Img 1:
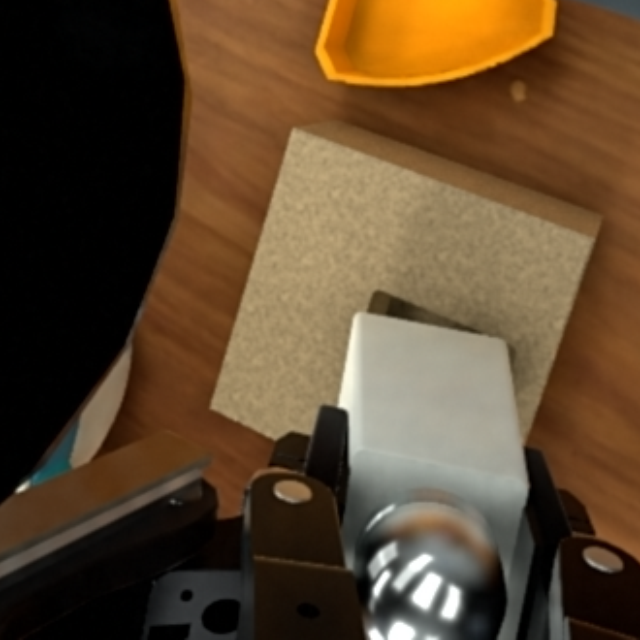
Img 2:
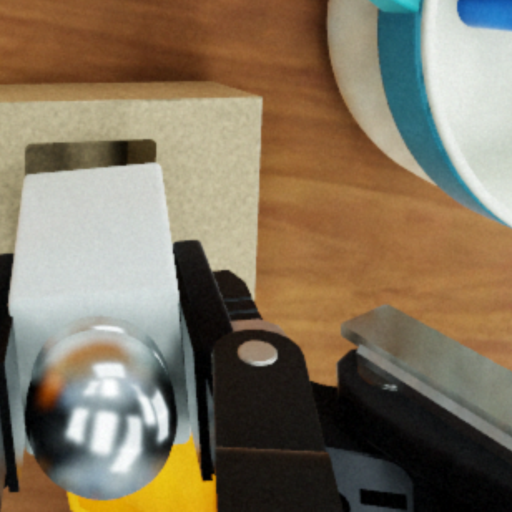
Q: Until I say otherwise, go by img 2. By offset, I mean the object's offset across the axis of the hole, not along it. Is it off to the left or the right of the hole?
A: left

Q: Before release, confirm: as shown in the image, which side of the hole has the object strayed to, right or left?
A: Left

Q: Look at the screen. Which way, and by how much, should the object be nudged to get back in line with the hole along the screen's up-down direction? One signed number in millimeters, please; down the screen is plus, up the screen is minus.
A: -3 mm

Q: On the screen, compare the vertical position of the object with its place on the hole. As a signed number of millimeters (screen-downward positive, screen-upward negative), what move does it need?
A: -3 mm

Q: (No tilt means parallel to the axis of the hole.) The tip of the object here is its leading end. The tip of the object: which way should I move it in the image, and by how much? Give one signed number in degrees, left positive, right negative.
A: 16°

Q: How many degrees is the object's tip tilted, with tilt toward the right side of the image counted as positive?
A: 16°

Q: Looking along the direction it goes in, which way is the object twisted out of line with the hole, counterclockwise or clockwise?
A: It's twisted 7° counterclockwise out of line.

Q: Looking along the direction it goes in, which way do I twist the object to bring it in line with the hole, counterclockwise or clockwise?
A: Twist it 7° clockwise.

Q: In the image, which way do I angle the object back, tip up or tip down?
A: Tip down

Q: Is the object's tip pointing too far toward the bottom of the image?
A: No

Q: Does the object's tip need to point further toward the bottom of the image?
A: Yes
